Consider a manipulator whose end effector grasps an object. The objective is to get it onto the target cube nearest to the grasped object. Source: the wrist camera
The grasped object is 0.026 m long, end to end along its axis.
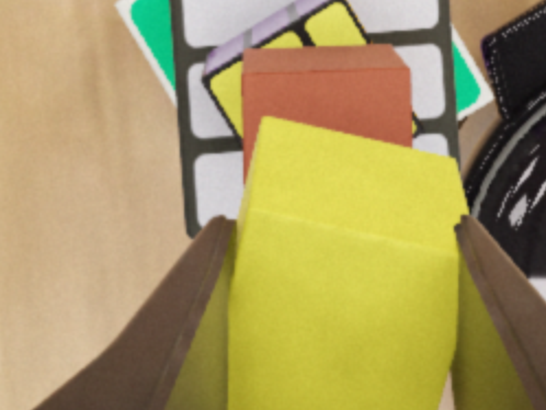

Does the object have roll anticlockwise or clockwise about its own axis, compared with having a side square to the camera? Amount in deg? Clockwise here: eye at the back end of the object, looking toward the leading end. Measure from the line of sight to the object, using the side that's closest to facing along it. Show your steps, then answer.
Across its leading end, its midline runs from x=240, y=204 to x=431, y=245
Square to the camera, that would run from x=237, y=226 to x=435, y=223
So it's rolled about 14° clockwise
So: Clockwise, 14°
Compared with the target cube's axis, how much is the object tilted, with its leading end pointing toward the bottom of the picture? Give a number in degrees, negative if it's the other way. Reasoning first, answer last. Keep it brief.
Leading end at x=336, y=225
20 mm back along its center line: x=337, y=312
If it were straight, that would be at x=349, y=279
The difference has a component of 33.3 px toward the bottom of the picture
At about 8.9 px/mm, that's 33.3 / 8.9 = 3.7 mm
Its back end leans asin(3.7 / 20) = 11° that way, so its leading end points toward the top of the picture
So: -11
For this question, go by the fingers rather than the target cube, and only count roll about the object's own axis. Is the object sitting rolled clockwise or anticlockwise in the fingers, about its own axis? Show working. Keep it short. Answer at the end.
Across its leading end, its midline runs from x=240, y=204 to x=431, y=245
Square in the fingers, that would run from x=237, y=225 to x=435, y=225
So it's rolled about 13° clockwise
So: Clockwise
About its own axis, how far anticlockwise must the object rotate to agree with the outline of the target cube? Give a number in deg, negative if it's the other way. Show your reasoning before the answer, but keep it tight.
Across its leading end, its midline runs from x=240, y=204 to x=431, y=245
Matched to the target cube, that would run from x=237, y=227 to x=435, y=222
So it's rolled about 15° clockwise
So: 15
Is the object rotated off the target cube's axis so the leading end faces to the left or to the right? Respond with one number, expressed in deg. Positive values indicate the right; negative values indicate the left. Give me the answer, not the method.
4
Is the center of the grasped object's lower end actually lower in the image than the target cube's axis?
Yes
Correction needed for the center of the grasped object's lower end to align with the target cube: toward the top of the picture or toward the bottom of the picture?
Up
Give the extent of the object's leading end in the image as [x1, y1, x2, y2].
[218, 113, 456, 332]
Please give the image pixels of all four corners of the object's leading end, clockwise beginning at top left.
x=262, y=113, x=456, y=156, x=407, y=332, x=218, y=292
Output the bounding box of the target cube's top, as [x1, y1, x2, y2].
[239, 66, 416, 247]
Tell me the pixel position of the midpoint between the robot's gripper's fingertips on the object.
x=333, y=238
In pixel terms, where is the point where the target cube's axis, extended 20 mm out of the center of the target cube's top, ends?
x=338, y=193
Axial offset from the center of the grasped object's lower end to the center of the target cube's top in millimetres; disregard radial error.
Hard to tell from nearly end-on: probably 8 to 26 mm. A side view would settle it.
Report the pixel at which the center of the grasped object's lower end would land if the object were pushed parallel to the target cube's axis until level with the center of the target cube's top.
x=326, y=179
